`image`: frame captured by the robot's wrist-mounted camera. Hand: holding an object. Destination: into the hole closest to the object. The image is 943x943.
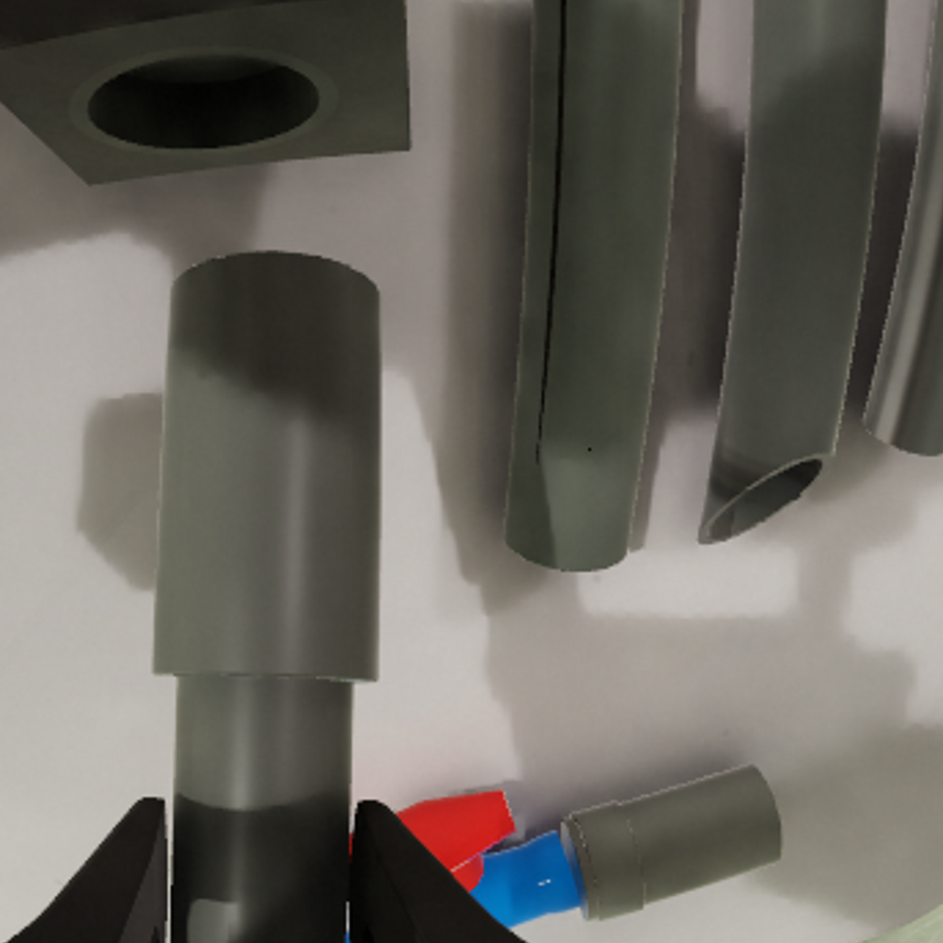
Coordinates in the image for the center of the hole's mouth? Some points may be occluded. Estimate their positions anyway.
(203, 106)

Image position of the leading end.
(275, 296)

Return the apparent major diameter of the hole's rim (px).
231

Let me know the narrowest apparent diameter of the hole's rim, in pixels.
93

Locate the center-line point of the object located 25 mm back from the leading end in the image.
(270, 487)

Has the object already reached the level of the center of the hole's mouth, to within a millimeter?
no

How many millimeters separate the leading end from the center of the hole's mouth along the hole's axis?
27.3 mm

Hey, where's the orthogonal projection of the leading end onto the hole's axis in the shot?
(213, 301)

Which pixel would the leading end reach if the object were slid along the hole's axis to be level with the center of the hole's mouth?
(262, 102)

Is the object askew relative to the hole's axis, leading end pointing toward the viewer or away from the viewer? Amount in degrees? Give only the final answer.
11° away

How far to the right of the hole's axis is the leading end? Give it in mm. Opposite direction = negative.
7.8
